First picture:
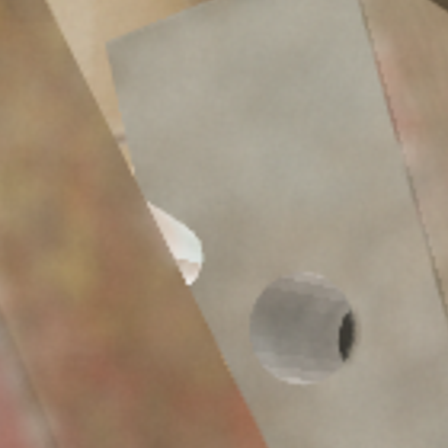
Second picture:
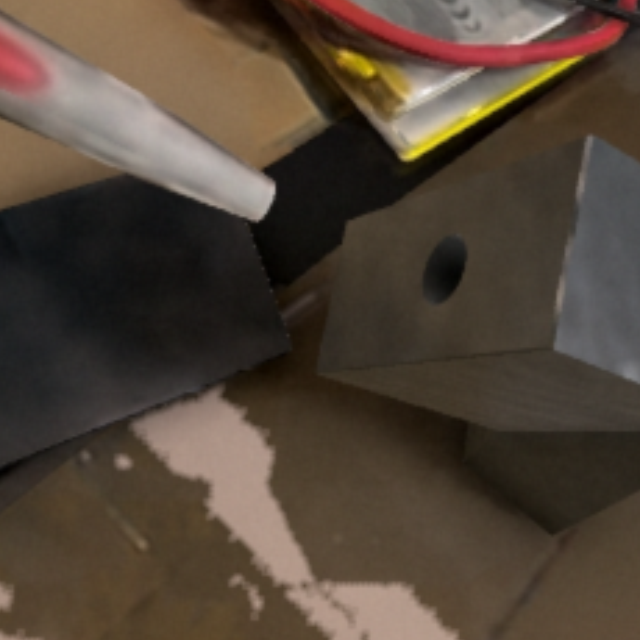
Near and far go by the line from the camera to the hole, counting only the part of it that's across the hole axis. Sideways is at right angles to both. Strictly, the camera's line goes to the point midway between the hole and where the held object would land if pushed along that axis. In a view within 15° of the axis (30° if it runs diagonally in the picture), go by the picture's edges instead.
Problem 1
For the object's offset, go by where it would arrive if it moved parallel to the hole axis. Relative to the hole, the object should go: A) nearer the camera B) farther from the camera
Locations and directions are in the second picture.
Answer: A

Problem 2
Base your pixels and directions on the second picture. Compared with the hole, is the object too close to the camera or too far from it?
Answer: Too far

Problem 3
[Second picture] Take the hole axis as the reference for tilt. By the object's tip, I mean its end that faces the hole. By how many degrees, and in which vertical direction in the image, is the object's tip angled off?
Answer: 4° down

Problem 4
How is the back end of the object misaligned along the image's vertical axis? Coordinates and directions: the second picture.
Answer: Tilted up
